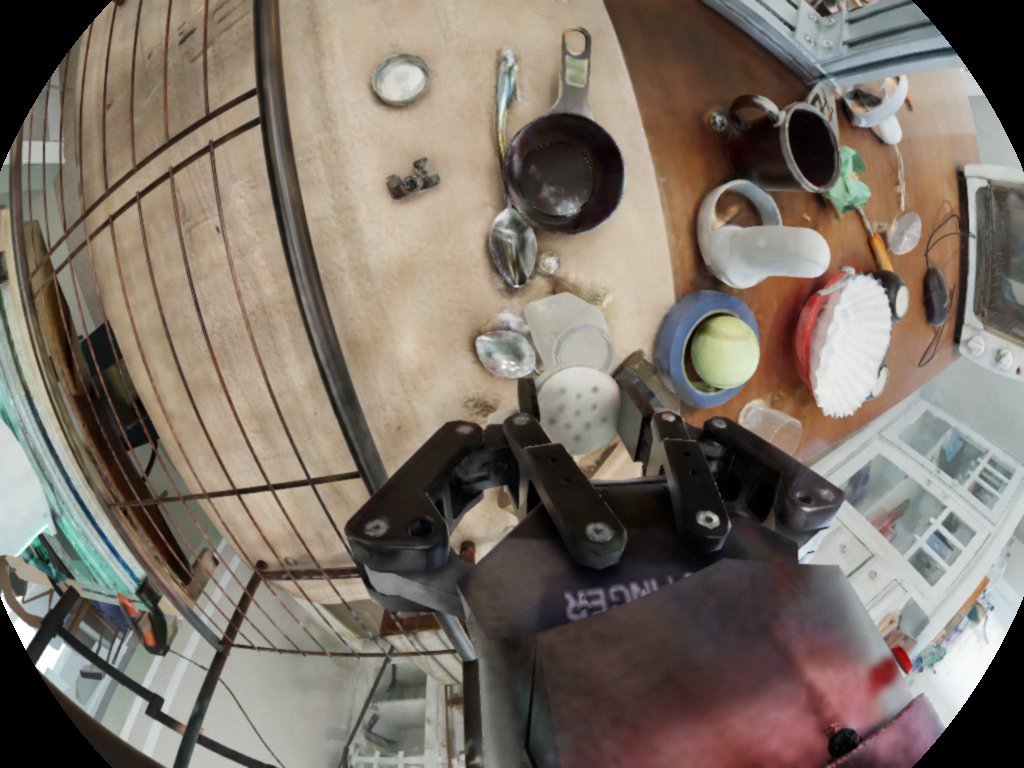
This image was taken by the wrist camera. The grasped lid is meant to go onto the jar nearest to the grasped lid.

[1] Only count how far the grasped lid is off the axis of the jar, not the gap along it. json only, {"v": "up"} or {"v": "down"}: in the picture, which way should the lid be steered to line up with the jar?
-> {"v": "up"}
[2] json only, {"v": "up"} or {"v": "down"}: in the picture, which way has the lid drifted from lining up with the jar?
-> {"v": "down"}
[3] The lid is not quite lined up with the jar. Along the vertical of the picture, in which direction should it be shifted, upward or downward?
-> Upward
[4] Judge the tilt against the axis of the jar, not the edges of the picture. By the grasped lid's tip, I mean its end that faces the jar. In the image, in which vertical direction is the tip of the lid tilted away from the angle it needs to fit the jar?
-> Down
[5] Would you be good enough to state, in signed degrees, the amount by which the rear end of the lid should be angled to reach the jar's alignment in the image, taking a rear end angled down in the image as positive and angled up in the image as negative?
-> +12°
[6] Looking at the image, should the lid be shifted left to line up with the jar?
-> No
